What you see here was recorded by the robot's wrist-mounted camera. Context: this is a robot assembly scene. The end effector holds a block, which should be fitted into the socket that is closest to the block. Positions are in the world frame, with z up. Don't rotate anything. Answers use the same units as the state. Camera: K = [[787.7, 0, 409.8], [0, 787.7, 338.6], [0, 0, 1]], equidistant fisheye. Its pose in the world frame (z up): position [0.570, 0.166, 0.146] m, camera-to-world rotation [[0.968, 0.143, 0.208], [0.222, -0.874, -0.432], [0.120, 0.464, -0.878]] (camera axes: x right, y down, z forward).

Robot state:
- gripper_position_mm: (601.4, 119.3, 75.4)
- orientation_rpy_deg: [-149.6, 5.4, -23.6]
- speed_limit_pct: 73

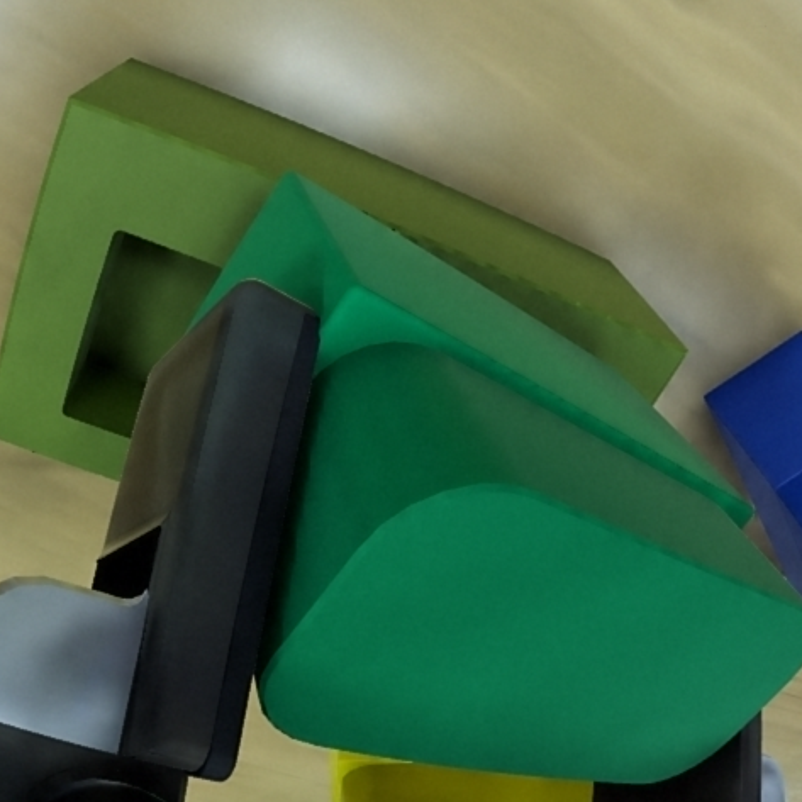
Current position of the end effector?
(601.4, 119.3, 75.4)
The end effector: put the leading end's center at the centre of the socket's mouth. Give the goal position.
(584.3, 106.5, 66.7)
